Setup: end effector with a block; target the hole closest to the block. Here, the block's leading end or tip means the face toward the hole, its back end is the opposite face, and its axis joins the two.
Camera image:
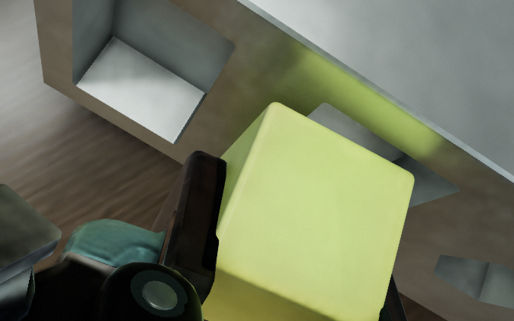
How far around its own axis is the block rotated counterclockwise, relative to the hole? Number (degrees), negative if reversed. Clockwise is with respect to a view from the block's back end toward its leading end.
-1

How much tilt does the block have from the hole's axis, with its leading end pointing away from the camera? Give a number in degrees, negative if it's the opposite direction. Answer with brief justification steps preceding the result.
Leading end at x=283, y=181
20 mm back along its center line: x=251, y=266
If it were straight, that would be at x=242, y=262
The difference has a component of 0.5 px towards the camera
At about 1.04 px/mm, that's 0.5 / 1.04 = 0.5 mm
Its back end leans asin(0.5 / 20) = 1° that way, so its leading end points away from the camera
Answer: 1

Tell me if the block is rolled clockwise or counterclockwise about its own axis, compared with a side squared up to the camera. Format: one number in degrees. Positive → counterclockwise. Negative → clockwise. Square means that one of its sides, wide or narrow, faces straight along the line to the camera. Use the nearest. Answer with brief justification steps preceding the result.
Across its leading end, its midline runs from x=222, y=151 to x=340, y=209
Square to the camera, that would run from x=219, y=157 to x=346, y=204
So it's rolled about 16° clockwise
Answer: -16

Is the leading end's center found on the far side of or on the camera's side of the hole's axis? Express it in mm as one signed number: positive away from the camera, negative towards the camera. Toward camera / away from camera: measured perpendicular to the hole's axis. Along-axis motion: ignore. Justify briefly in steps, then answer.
Leading end at x=283, y=181, hole at x=325, y=183
Gap along the axis ≈ 5.3 mm
Pushed straight in, it lands at x=292, y=161
Its miss has a component of 6.0 px towards the camera
Scale that way ≈ 1.74 px/mm
Offset = 6.0 / 1.74 = 3.4 mm
Answer: -3.4

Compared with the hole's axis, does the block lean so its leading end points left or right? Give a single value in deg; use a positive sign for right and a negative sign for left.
-6

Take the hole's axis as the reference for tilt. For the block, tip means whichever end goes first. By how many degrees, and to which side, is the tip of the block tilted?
6° to the left
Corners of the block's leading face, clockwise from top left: x=273, y=96, x=418, y=174, x=288, y=232, x=190, y=185
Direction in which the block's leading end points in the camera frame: [0.32, -0.84, 0.43]
